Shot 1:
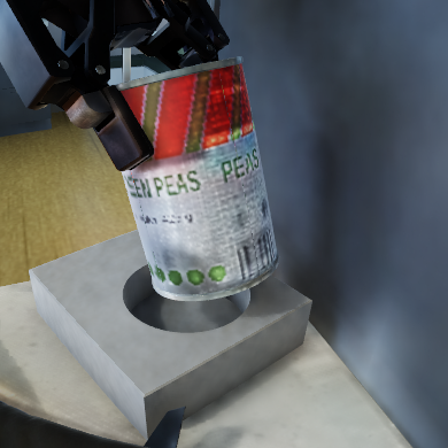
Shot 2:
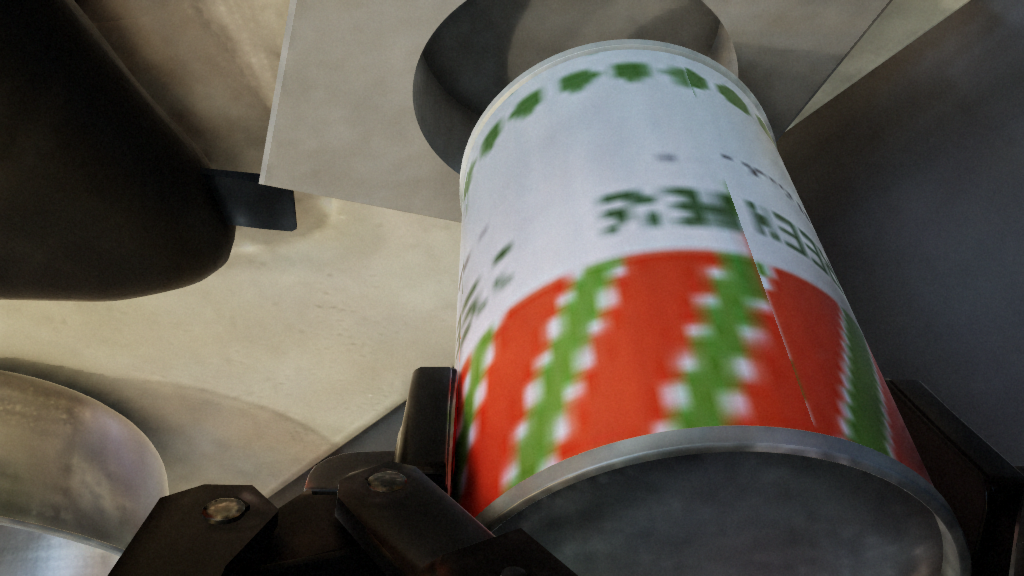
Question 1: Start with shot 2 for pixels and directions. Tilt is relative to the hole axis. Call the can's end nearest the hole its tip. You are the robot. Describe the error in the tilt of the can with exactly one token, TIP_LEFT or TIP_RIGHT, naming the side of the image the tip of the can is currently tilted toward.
TIP_LEFT
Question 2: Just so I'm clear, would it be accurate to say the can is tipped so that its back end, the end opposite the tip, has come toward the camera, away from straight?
Yes
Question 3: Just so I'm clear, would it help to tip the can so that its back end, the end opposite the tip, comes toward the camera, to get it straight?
No
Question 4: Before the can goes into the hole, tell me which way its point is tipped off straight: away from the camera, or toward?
Away
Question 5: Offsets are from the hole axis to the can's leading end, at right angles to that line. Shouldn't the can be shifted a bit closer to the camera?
Yes
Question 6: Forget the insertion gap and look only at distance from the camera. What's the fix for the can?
Move it toward the camera.
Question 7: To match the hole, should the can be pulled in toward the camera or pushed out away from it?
Pulled in
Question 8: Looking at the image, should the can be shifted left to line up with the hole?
Yes
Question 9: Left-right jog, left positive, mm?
8.0 mm
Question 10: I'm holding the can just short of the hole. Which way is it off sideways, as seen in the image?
Right.
